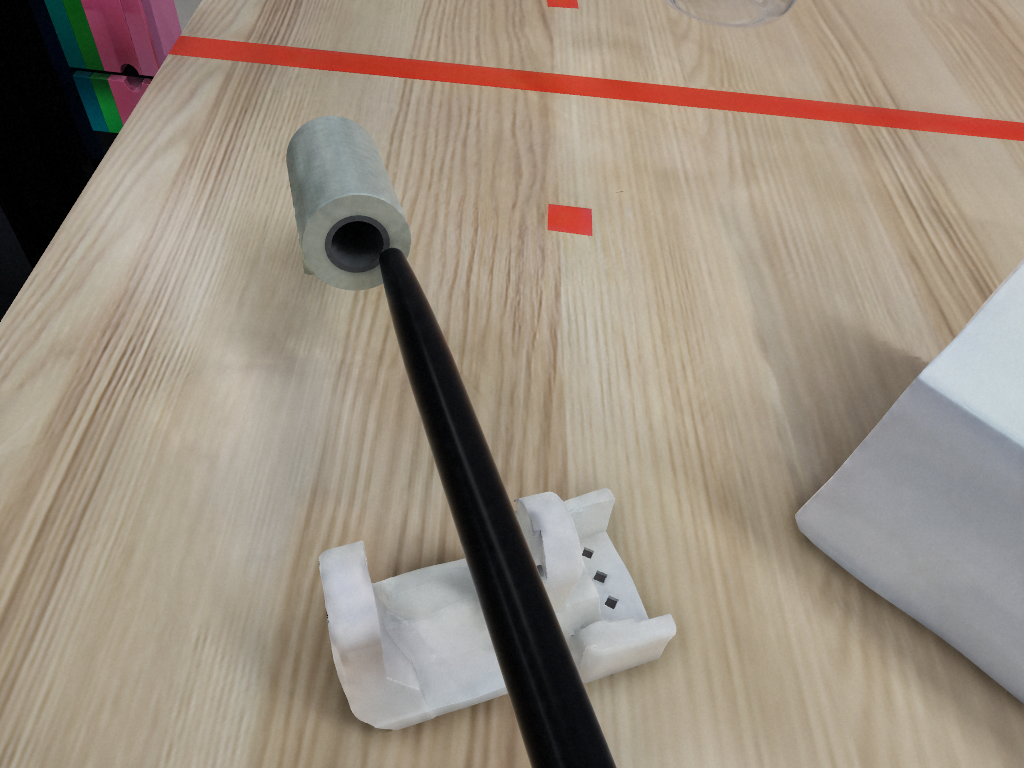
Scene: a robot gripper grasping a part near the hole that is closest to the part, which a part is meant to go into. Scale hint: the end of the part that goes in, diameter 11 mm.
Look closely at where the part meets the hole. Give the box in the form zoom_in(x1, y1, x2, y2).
zoom_in(270, 150, 460, 340)
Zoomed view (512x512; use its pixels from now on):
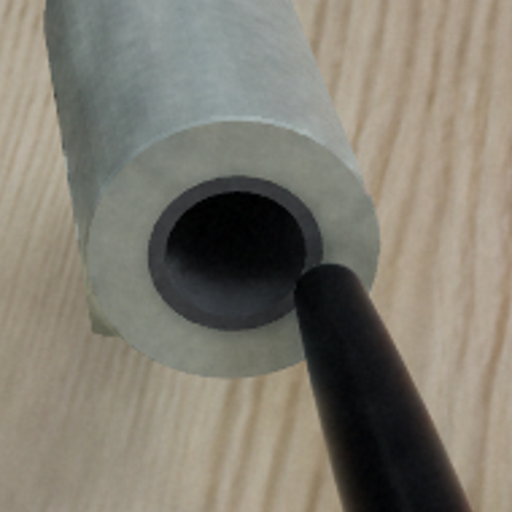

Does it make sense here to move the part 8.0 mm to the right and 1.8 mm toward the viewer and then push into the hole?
Not yet. That move goes the wrong way. Shift the part 8.0 mm to the left and 1.8 mm toward the viewer. Then push it straight in.
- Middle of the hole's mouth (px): [236, 255]
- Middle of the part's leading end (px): [324, 283]
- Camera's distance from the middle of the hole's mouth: 22.3 cm
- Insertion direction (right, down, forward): [-0.29, -0.62, 0.73]
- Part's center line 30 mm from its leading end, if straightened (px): [379, 440]
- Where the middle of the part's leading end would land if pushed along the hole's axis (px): [312, 248]
